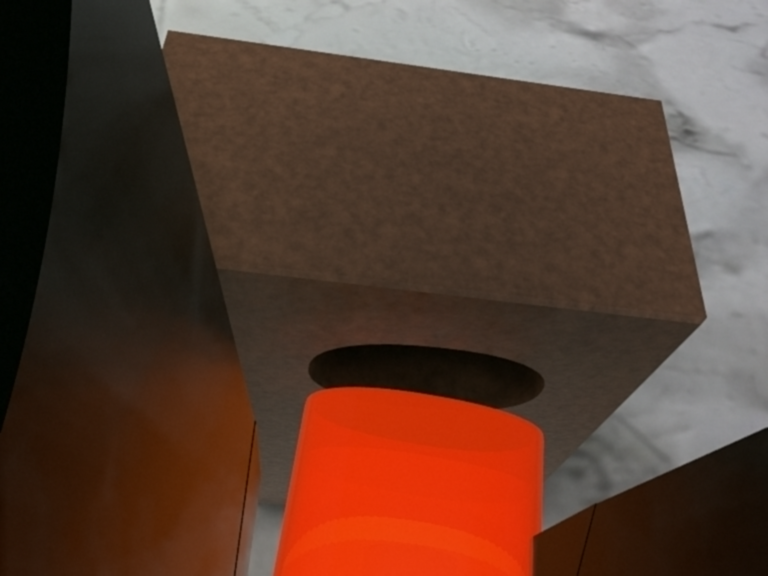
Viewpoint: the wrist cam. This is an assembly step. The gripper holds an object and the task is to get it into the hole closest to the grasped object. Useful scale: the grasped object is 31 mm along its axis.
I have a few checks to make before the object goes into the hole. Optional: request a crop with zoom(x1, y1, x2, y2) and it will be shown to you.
zoom(240, 176, 640, 576)
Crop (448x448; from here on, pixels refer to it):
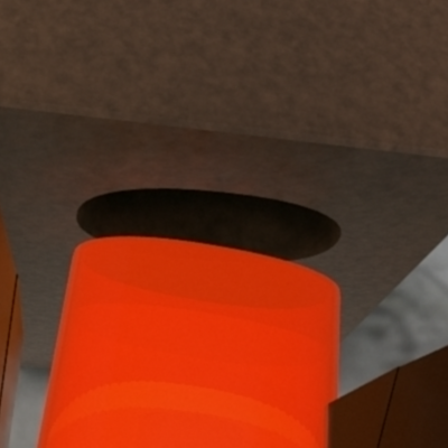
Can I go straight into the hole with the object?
Not yet. Swing the object's rear end 4.6° right, pivoting on its leading end. Shift the object 3 mm farther from the camera. Then push it straight in.
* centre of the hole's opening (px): [208, 228]
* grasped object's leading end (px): [206, 274]
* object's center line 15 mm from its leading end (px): [189, 433]
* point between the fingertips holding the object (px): [198, 372]
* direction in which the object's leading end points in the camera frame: [0.13, -0.84, 0.53]
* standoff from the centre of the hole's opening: 7 mm
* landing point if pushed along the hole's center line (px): [207, 215]
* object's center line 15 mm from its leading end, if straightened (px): [203, 434]
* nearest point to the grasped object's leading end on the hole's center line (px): [207, 287]
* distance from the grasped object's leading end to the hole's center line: 3 mm
